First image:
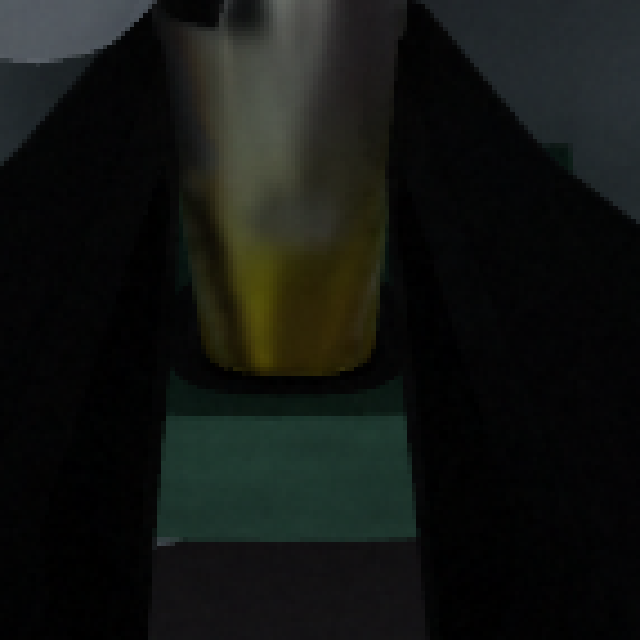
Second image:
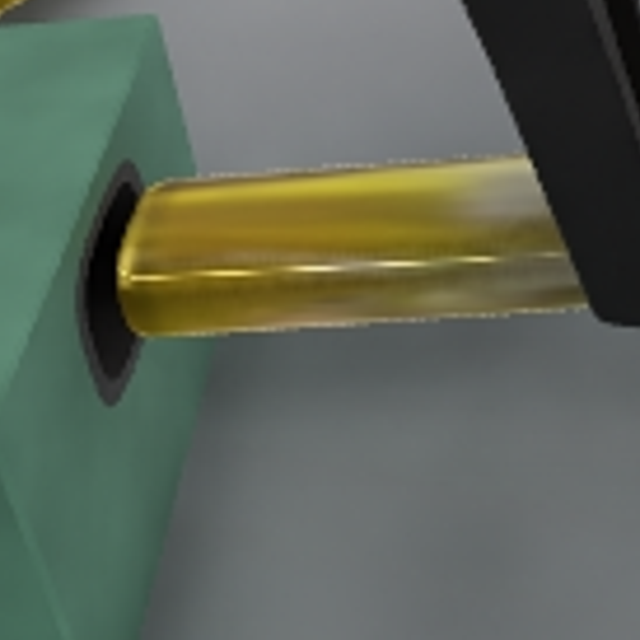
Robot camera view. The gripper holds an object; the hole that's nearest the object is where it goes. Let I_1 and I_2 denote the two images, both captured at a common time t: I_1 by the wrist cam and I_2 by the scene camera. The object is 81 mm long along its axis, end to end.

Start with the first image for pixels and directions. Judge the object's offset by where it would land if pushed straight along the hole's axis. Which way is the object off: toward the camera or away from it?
Toward the camera, 2.7 mm.
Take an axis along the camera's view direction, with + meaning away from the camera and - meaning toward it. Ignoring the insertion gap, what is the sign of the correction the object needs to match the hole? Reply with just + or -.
+
